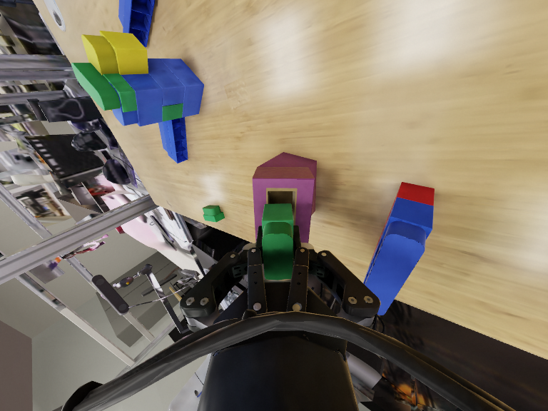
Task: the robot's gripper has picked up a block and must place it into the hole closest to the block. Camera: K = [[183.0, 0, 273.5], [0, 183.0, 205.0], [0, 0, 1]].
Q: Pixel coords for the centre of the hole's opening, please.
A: [281, 215]
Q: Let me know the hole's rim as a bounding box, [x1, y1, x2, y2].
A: [267, 191, 295, 236]
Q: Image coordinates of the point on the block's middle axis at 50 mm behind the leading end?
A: [278, 254]
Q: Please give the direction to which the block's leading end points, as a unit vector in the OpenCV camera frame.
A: [0.03, -0.44, 0.90]
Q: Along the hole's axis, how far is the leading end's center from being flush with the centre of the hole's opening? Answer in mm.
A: Can't tell exactly at this size: probably 0 to 21 mm. A closer look would help.
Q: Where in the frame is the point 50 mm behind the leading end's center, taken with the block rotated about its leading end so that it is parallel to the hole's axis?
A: [278, 254]
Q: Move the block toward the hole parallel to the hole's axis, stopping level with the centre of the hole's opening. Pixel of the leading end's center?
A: [278, 223]
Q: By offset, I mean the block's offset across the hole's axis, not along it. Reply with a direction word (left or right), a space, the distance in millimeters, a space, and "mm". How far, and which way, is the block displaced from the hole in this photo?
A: left 3 mm
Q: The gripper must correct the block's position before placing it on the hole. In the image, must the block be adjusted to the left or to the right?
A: To the right
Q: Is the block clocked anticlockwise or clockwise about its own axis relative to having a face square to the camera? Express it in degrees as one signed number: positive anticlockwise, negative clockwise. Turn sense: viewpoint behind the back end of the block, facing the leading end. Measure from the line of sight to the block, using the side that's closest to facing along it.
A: +2
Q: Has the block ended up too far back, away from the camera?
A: Yes
